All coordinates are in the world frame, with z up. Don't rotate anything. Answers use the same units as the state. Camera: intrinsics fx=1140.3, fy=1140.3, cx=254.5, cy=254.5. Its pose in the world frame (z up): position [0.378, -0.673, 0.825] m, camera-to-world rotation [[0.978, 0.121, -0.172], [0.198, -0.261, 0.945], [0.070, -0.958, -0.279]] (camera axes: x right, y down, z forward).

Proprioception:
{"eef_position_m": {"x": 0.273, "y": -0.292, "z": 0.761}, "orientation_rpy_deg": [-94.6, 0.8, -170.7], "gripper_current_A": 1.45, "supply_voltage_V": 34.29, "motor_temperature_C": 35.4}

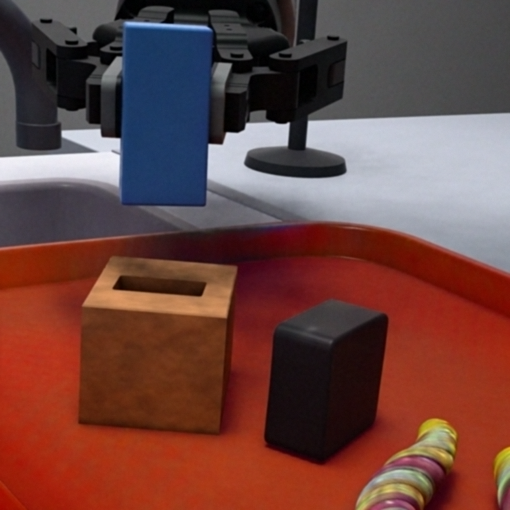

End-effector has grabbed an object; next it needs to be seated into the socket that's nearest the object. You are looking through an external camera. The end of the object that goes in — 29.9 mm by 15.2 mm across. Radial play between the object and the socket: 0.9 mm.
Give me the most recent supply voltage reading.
34.29 V
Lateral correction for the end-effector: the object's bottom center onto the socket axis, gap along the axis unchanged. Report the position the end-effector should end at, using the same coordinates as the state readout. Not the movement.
{"x": 0.275, "y": -0.297, "z": 0.761}
